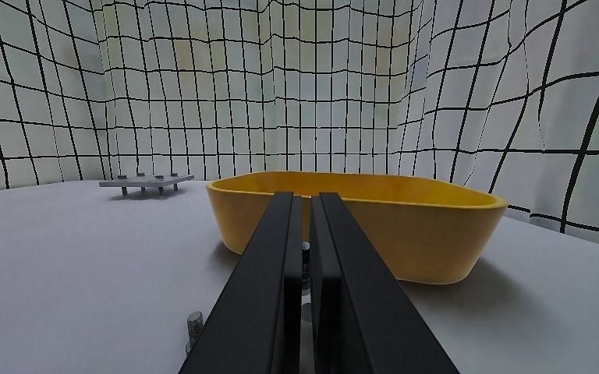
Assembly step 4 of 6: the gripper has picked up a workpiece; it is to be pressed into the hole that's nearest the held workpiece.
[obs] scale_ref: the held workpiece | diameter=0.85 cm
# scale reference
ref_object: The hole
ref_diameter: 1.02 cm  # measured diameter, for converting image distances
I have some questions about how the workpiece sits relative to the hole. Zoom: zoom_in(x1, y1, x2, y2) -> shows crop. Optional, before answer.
zoom_in(220, 220, 370, 370)
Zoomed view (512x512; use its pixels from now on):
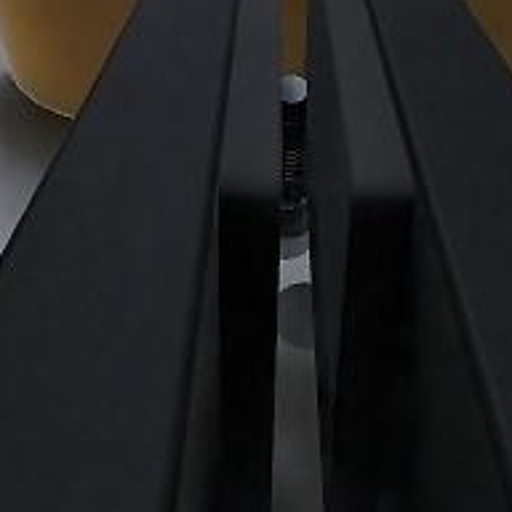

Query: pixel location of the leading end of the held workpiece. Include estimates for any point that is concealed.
(284, 227)

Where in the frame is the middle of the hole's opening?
(307, 313)

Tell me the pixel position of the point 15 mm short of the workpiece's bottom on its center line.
(288, 153)

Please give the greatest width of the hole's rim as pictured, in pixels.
76

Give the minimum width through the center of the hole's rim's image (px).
66

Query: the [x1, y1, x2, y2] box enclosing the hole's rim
[270, 282, 345, 349]

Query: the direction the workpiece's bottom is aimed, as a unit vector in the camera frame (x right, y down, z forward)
[-0.02, 0.86, 0.51]

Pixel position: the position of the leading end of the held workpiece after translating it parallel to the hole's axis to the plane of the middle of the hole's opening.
(282, 326)

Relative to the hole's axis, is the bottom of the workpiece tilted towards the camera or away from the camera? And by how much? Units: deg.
20° away

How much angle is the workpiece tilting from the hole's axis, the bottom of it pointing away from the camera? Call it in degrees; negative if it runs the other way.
20

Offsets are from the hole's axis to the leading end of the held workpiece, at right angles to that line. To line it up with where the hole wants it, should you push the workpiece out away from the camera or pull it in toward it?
Push out

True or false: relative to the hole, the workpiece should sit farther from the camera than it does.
True

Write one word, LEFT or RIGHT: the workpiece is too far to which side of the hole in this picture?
LEFT

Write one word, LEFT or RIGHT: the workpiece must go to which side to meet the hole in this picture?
RIGHT
